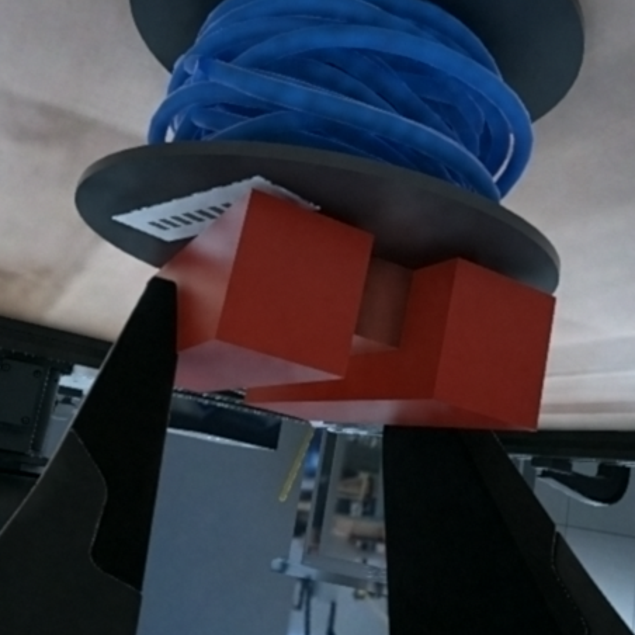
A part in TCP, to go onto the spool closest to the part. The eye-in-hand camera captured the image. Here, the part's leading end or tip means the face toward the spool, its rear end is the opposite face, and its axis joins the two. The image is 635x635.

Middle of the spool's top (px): [311, 261]
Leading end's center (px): [314, 287]
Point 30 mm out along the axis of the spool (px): [275, 460]
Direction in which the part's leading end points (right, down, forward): [0.21, -0.95, 0.21]
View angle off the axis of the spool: 73.6 degrees
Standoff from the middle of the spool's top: 1.5 mm
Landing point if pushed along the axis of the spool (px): [316, 278]
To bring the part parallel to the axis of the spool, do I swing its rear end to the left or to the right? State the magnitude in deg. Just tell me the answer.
2.2 degrees right
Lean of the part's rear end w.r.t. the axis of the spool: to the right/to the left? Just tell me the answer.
Left
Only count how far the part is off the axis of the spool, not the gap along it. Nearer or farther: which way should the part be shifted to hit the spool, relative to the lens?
Nearer
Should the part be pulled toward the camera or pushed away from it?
pulled
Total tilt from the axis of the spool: 2.2 degrees
